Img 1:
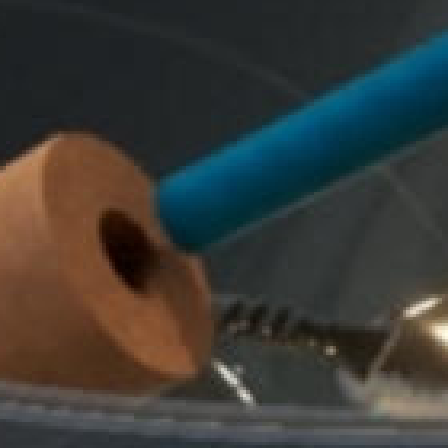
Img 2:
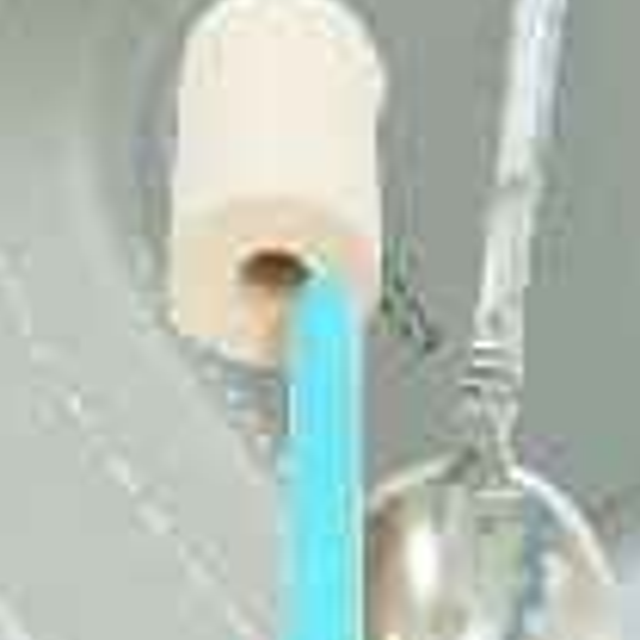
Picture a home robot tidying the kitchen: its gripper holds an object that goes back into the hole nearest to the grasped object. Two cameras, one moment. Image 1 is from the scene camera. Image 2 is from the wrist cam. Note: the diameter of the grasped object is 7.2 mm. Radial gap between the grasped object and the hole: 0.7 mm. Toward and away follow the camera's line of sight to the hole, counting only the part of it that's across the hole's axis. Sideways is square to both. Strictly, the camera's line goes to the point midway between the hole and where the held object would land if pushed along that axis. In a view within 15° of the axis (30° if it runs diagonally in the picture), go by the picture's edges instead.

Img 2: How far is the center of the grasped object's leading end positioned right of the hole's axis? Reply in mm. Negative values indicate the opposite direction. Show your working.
Leading end at (325, 298), hole at (273, 282)
Gap along the axis ≈ 2.2 mm
Pushed straight in, it lands at (325, 286)
Its miss has a component of 51.9 px right
Scale that way ≈ 9.13 px/mm
Offset = 51.9 / 9.13 = 5.7 mm
Answer: 5.7
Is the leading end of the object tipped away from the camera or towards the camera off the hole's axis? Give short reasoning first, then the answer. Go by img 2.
If it were straight, the object would be seen about 36° from end-on
It's seen about 38° from end-on
Its rear end leans 38 - 36 = 2° away from the camera, so its leading end points towards the camera
Answer: Towards
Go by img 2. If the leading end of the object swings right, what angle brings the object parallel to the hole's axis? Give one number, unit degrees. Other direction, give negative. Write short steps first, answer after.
Leading end at (325, 298)
30 mm back along its center line: (323, 488)
If it were straight, that would be at (327, 480)
The difference has a component of 4.0 px left
At about 10.12 px/mm, that's 4.0 / 10.12 = 0.4 mm
Its rear end leans asin(0.4 / 30) = 1° that way, so its leading end points right
Answer: -1
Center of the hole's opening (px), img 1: (131, 254)
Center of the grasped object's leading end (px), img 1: (173, 222)
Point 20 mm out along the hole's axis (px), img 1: (317, 149)
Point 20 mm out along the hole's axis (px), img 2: (271, 397)
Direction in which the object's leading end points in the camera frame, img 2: [0.04, -0.65, 0.76]
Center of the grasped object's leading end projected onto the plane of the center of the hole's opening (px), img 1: (153, 233)
